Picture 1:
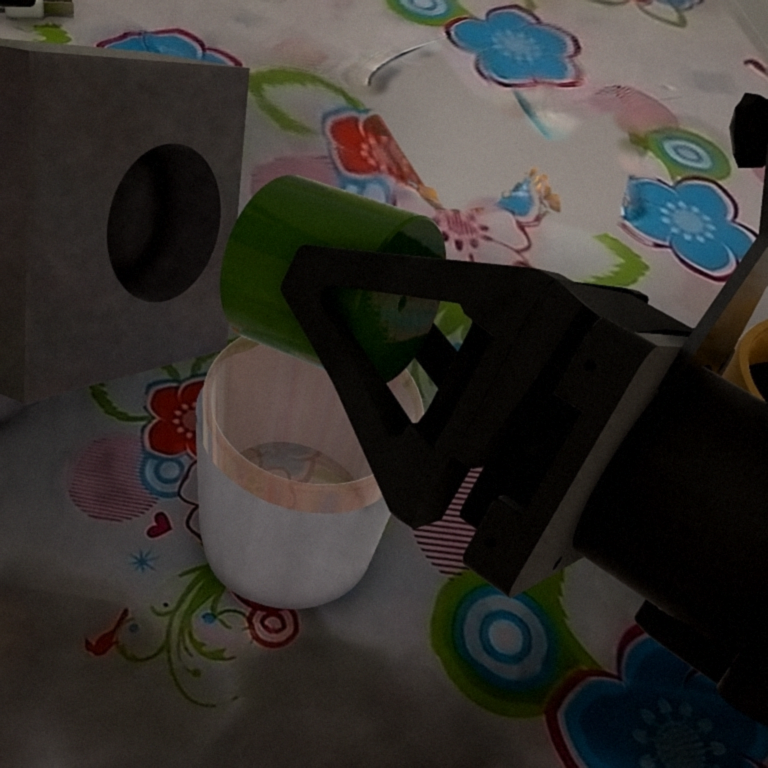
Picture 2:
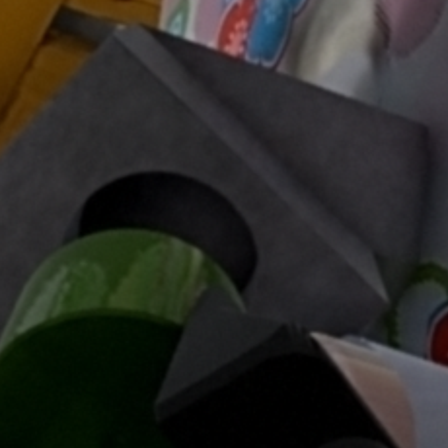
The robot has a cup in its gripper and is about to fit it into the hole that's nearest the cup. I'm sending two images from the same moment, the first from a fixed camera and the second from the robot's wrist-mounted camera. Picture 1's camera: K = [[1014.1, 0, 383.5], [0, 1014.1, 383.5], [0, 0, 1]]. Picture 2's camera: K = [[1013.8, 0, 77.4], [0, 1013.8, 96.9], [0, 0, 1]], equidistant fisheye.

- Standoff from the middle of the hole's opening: 47.3 mm

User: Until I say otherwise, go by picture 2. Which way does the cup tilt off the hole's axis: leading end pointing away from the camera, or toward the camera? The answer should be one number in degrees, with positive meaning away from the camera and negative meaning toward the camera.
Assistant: -1

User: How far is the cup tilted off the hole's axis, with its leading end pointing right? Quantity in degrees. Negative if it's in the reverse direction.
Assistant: -4

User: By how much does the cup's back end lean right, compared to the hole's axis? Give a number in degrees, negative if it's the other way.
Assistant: 4
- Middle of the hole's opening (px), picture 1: (167, 224)
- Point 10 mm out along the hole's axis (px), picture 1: (190, 230)
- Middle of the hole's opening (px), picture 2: (158, 269)
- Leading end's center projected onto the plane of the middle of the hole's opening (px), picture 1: (162, 227)
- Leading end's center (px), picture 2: (130, 341)
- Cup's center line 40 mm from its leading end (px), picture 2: (114, 428)
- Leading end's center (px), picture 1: (276, 258)
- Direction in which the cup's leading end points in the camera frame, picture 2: [0.12, -0.17, 0.98]

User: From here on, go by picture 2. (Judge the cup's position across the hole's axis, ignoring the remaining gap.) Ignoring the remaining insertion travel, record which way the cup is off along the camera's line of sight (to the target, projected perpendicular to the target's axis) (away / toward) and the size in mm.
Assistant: Away, 2.3 mm

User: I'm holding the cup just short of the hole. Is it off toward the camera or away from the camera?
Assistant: It's off away from the camera.
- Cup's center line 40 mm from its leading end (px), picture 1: (385, 298)
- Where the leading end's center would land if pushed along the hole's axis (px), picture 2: (155, 276)
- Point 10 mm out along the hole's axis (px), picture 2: (153, 280)
